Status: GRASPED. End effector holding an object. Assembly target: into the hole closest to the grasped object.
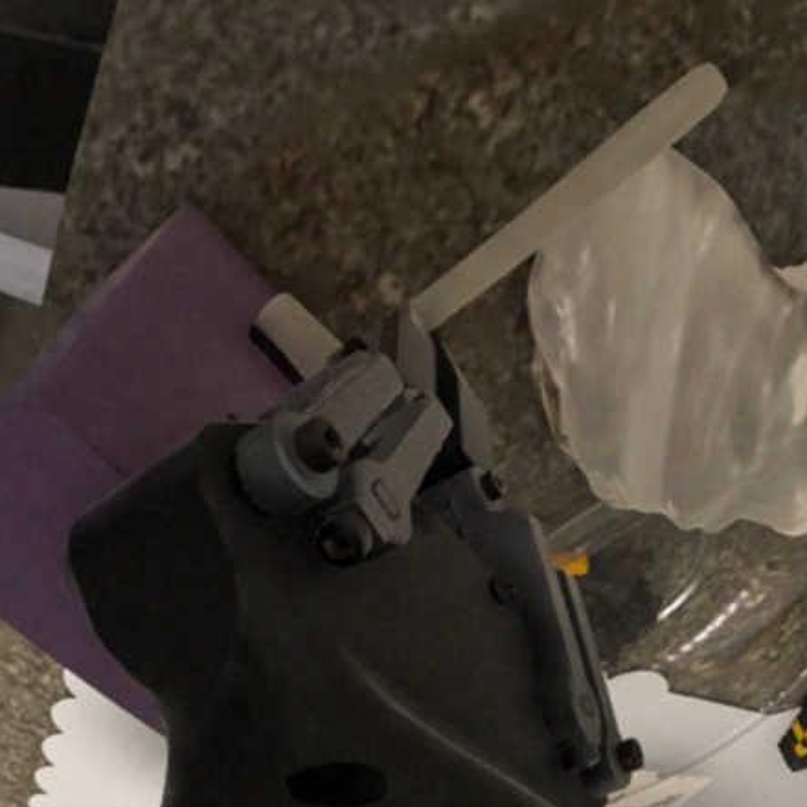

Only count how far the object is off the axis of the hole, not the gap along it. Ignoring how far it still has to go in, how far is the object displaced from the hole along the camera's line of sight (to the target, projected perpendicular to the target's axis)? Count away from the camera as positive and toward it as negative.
-11 mm
